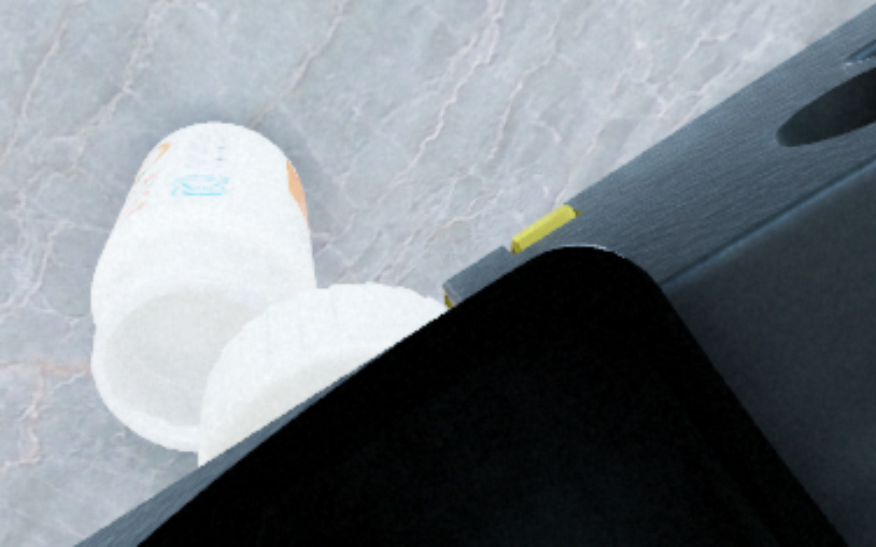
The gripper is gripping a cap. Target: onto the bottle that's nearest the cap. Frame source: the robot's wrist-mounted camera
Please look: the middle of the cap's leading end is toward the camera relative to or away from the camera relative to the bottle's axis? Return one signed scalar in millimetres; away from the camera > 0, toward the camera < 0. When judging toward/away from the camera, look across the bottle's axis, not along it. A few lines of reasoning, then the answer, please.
Leading end at (350, 415), bottle at (198, 374)
Gap along the axis ≈ 23.5 mm
Pushed straight on, it lands at (336, 331)
Its miss has a component of 40.0 px toward the camera
Scale that way ≈ 5.0 px/mm
Offset = 40.0 / 5.0 = 8.0 mm
=> -8.0

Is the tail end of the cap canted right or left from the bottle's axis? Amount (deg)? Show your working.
Leading end at (350, 415)
10 mm back along its center line: (359, 460)
If it were straight, that would be at (359, 460)
The difference has a component of 0.7 px right
At about 7.57 px/mm, that's 0.7 / 7.57 = 0.1 mm
Its tail end leans asin(0.1 / 10) = 1° that way, so its leading end points left
=> 1° right

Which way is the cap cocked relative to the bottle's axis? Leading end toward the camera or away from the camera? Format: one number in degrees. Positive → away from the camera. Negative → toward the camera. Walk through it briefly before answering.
If it were straight, the cap would be seen about 37° from end-on
It's seen about 38° from end-on
Its tail end leans 38 - 37 = 1° away from the camera, so its leading end points toward the camera
=> -1

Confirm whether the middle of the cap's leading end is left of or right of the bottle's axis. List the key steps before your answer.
Leading end at (350, 415), bottle at (198, 374)
Gap along the axis ≈ 23.5 mm
Pushed straight on, it lands at (336, 331)
Its miss has a component of 138.6 px right
Scale that way ≈ 5.89 px/mm
Offset = 138.6 / 5.89 = 23.5 mm
=> right
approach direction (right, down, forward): [-0.09, -0.58, 0.81]
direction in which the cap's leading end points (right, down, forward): [-0.10, -0.58, 0.81]
